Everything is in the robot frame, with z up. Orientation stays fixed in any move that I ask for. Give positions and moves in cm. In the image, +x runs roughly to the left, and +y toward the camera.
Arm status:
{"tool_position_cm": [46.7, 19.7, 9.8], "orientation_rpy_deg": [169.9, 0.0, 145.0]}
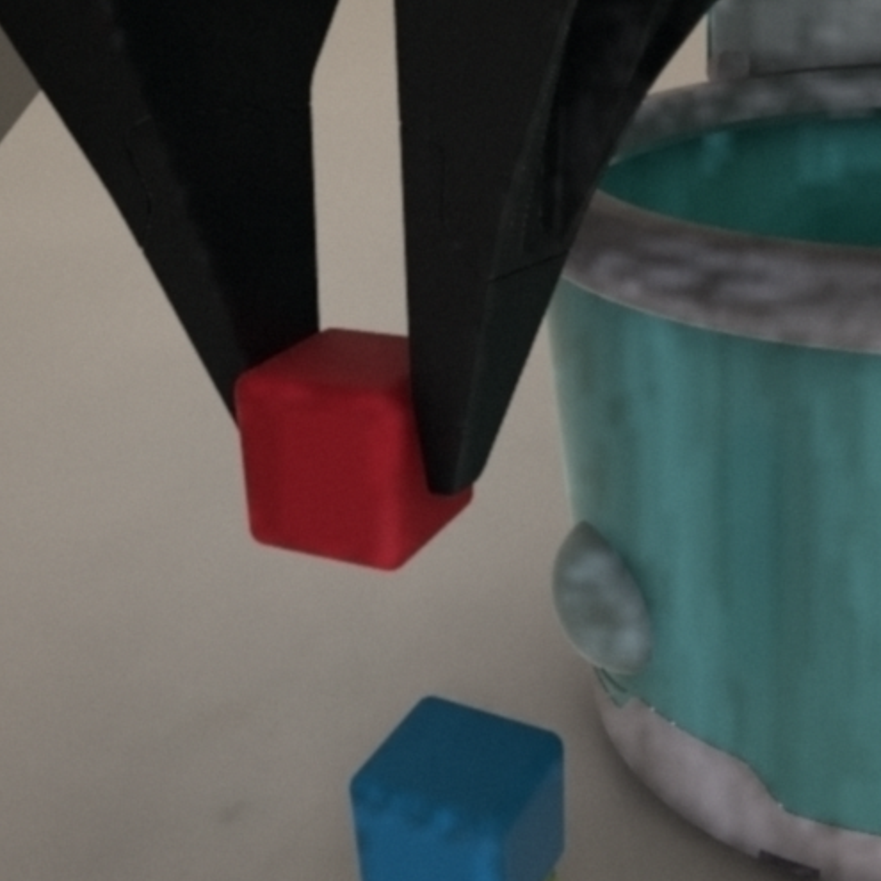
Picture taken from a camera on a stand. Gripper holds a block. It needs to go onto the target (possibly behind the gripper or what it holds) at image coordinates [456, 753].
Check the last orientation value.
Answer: [169.9, 0.0, 145.0]
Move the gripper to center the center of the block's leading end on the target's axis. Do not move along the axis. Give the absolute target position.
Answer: [45.7, 20.6, 9.8]
